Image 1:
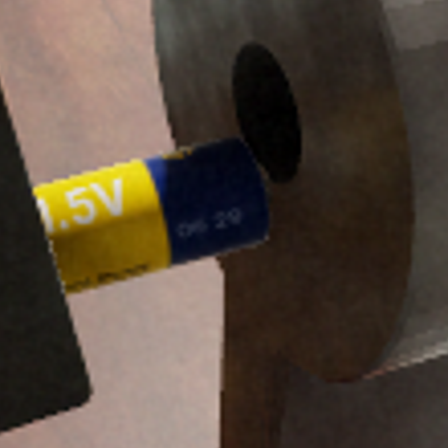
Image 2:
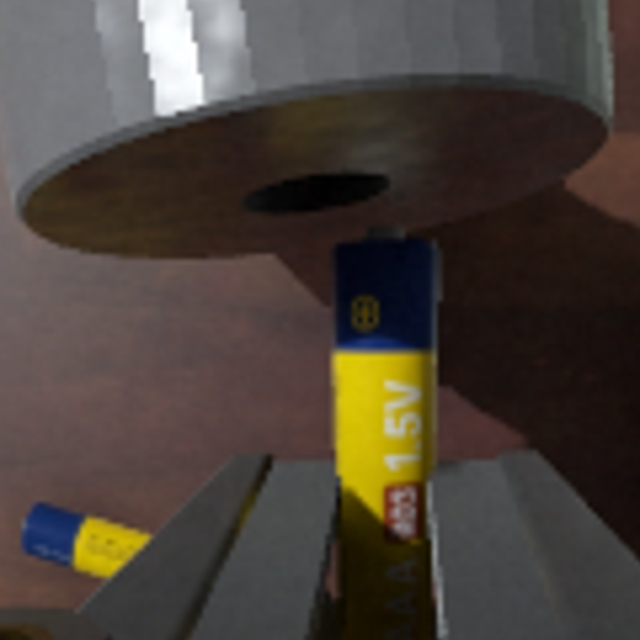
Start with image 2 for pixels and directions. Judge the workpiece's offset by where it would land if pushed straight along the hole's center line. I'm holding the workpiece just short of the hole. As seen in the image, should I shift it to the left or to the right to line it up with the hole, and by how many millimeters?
To the left, 6.0 mm

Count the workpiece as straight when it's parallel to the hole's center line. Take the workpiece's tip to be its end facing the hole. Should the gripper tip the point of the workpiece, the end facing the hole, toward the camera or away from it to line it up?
Away from it

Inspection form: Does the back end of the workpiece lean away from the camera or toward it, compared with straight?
The back end leans 7° away from the camera.

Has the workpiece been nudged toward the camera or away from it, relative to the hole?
Away from it

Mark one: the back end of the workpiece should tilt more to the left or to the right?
right
